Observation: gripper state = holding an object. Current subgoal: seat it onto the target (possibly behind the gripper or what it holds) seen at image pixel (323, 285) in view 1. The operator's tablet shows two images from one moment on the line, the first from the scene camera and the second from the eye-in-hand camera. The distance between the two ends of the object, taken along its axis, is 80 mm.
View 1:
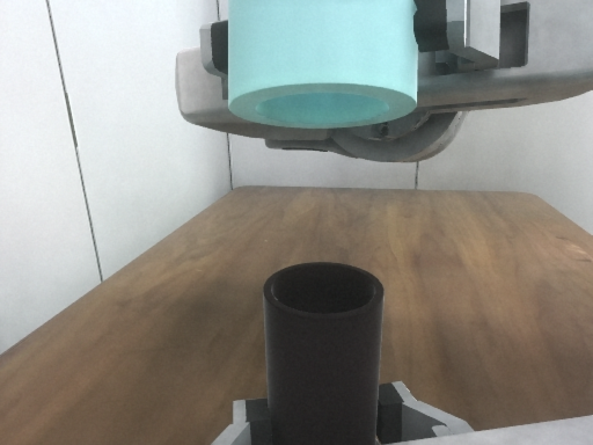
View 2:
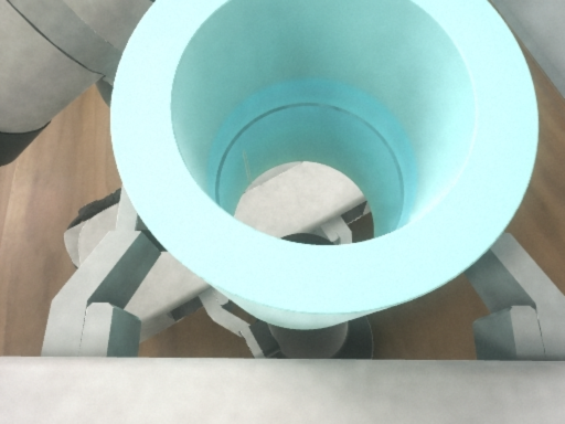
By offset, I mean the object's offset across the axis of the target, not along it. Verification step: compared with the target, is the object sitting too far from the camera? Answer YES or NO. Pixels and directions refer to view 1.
YES

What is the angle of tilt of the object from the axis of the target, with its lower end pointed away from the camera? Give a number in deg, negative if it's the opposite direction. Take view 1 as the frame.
-16.4

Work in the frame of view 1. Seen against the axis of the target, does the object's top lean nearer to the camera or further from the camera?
Further

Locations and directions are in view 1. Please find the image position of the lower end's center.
[321, 111]

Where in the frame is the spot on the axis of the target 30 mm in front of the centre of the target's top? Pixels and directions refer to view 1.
[322, 207]

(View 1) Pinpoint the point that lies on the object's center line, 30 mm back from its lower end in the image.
[321, 22]

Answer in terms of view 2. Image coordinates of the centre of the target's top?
[301, 275]

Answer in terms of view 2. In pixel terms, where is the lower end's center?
[303, 227]

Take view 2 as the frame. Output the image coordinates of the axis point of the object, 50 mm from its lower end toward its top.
[312, 169]

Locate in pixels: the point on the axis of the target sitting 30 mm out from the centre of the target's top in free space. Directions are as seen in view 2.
[297, 244]

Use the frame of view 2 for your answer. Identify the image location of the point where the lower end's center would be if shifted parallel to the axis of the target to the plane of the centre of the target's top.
[310, 296]

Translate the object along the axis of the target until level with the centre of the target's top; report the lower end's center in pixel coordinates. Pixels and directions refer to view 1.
[321, 272]

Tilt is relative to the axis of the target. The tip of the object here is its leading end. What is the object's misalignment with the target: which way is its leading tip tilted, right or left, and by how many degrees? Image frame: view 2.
Left, 3.2 degrees

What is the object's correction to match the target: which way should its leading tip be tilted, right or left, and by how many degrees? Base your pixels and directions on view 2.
Right, 3.2 degrees
